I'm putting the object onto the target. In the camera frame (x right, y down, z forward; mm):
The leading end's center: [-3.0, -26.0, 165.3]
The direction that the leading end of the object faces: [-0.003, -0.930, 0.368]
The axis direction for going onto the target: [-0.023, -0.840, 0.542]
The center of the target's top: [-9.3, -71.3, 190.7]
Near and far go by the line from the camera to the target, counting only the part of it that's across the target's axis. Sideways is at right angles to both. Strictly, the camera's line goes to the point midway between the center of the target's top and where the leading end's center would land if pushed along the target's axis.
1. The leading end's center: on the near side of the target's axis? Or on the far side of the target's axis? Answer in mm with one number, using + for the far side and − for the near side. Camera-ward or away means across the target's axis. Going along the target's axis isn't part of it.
3.2
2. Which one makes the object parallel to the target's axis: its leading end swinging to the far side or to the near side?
Far side
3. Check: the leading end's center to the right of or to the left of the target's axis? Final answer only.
Right
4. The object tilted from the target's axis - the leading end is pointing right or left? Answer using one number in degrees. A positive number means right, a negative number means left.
1
